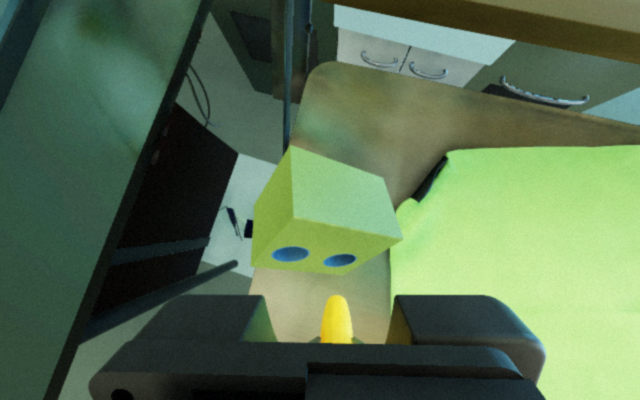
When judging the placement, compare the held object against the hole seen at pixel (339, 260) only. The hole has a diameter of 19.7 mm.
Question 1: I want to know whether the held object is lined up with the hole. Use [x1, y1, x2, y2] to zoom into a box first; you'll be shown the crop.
[270, 250, 400, 380]
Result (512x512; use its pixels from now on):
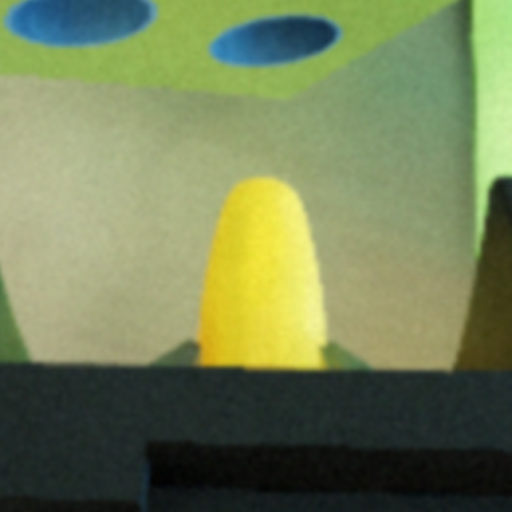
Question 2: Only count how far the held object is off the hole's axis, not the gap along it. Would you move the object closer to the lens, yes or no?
Yes
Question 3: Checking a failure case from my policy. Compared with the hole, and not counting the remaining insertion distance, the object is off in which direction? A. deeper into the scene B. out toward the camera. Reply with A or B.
A
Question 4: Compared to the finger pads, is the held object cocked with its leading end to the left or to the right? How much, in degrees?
right, 2°
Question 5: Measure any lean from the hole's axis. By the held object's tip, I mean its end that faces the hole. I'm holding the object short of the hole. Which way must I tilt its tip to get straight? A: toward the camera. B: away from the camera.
B
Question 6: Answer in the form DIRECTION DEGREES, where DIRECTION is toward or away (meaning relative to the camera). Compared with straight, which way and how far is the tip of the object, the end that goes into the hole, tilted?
toward 14
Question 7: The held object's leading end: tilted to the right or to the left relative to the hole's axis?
right
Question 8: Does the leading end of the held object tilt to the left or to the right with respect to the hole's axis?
right
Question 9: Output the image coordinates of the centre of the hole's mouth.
(275, 42)
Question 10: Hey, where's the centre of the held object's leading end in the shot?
(263, 177)
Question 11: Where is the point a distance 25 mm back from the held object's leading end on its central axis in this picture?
(261, 359)
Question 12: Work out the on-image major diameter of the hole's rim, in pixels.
125 px
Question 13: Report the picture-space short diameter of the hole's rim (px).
45 px
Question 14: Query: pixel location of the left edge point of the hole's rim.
(213, 51)
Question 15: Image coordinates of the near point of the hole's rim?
(272, 18)
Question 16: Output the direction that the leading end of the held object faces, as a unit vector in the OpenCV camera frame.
[0.04, -0.93, 0.36]
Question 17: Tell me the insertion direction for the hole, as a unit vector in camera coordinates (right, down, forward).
[-0.11, -0.81, 0.58]
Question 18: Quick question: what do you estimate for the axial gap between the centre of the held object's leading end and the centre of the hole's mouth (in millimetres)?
17.3 mm
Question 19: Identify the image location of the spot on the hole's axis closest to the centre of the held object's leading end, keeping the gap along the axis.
(293, 154)
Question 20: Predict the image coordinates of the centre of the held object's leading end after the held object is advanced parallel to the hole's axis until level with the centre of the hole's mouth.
(248, 70)
